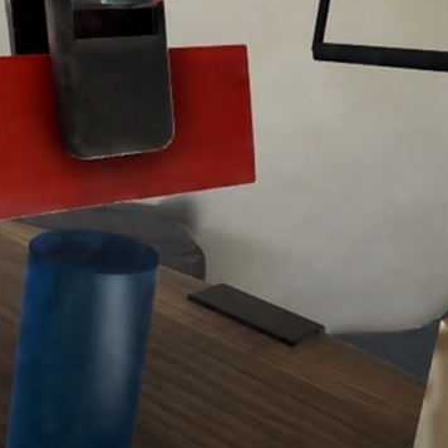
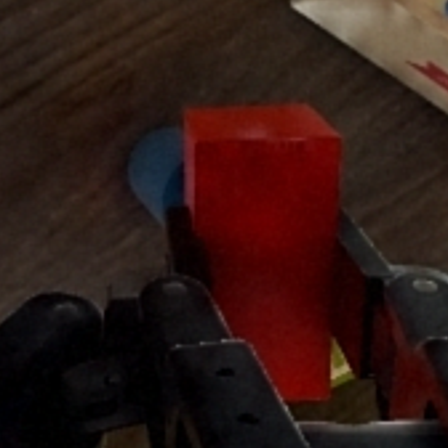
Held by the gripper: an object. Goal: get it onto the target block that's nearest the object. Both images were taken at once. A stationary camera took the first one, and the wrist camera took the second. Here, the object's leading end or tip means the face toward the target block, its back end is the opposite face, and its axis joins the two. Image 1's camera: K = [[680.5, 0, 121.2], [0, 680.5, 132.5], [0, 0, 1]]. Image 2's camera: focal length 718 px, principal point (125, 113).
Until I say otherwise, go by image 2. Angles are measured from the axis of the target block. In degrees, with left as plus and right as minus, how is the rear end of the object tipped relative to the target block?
+8.0°
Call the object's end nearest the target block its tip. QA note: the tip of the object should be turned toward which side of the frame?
Left
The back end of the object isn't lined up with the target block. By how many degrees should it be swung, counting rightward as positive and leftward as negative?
+8.0°
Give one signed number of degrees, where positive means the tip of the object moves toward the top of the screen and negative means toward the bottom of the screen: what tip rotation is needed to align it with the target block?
-9.1
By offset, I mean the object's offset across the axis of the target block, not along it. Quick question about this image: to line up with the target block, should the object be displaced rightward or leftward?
It should be displaced leftward.
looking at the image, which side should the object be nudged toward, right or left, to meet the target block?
left
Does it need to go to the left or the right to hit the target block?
left
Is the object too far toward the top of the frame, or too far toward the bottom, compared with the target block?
Too far toward the bottom
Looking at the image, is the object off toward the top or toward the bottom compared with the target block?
It's off toward the bottom of the image.
